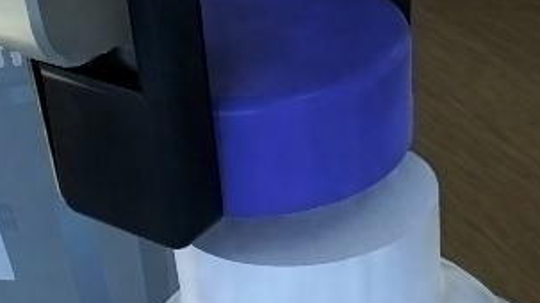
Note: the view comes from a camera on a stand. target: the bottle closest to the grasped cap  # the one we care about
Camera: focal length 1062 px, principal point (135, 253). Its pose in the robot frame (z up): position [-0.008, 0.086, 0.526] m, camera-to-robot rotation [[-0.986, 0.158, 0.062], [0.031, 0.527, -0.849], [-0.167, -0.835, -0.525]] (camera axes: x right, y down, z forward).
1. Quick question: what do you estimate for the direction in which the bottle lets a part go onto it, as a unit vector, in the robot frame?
[0.00, 0.00, -1.00]
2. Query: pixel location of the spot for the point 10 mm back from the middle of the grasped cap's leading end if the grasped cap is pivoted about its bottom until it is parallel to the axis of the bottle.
(247, 64)
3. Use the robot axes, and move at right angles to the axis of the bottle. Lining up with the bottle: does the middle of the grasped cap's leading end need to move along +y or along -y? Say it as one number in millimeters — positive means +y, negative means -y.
4.2
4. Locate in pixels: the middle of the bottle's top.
(299, 190)
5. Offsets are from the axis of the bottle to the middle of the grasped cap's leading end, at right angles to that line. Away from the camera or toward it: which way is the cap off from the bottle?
away
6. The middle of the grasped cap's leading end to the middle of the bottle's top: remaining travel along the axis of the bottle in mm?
7.1 mm
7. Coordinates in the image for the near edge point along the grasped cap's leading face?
(262, 221)
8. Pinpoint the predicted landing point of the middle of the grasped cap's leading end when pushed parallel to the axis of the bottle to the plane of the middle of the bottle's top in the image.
(261, 181)
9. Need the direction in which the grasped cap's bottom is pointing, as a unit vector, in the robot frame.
[0.04, -0.08, -1.00]
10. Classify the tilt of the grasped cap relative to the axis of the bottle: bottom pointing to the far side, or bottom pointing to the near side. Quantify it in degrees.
far side, 4 degrees
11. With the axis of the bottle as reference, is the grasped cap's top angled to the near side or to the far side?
near side
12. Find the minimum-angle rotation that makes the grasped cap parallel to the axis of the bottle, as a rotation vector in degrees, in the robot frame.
[5, 3, 0]
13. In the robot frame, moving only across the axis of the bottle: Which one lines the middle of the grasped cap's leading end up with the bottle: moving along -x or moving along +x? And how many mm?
-x, 4.5 mm
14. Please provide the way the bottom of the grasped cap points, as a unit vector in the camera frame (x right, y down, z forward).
[0.12, 0.80, 0.59]
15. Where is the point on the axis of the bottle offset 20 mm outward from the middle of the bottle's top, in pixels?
(285, 48)
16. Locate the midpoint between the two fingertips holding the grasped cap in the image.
(243, 144)
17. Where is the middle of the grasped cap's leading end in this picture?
(256, 134)
